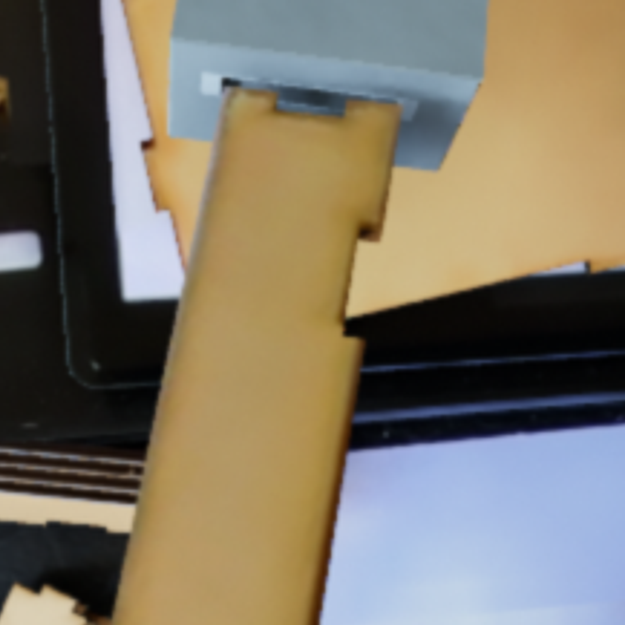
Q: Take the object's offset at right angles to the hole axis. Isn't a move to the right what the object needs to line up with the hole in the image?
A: No
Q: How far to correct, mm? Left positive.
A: 0.7 mm
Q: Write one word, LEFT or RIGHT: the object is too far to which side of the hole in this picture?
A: RIGHT
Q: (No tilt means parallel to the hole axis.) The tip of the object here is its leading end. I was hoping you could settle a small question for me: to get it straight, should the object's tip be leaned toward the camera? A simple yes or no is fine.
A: No
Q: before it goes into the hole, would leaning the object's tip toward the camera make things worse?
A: yes
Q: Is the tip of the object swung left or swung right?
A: It's swung right.
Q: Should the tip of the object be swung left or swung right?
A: It should be swung left.
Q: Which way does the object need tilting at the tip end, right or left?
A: Left
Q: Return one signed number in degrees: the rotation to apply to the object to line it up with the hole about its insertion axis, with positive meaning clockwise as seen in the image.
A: 6
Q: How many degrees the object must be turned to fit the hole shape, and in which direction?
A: 6° clockwise
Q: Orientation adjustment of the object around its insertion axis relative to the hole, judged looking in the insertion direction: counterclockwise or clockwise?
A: clockwise
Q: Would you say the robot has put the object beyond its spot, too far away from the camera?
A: No
